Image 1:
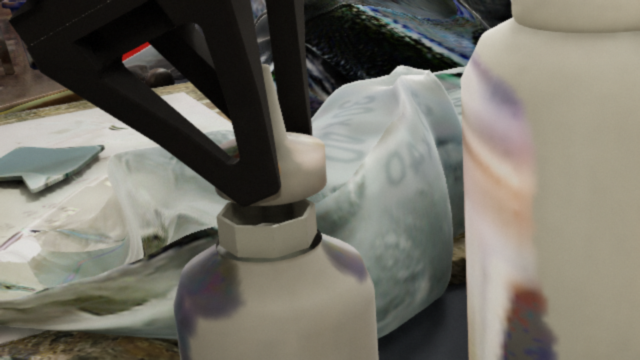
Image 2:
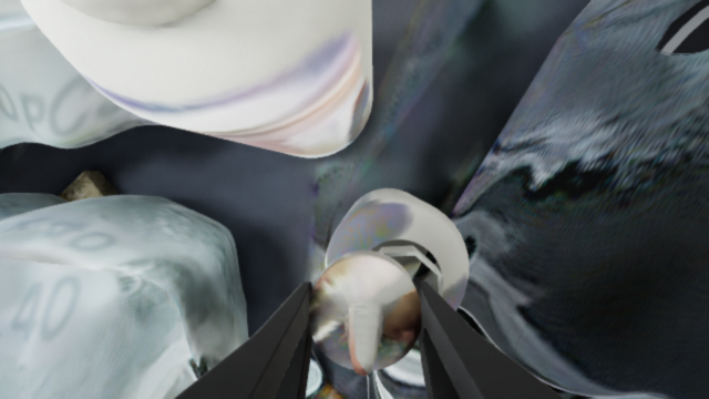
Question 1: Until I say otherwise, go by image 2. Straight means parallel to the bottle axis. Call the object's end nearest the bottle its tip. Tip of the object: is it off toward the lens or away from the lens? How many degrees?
Away from the lens, 2°

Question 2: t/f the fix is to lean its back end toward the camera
false

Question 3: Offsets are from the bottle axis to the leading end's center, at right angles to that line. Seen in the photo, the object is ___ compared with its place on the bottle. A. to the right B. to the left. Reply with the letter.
B

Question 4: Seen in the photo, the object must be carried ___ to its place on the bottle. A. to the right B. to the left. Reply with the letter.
A

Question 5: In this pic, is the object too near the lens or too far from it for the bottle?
Too far
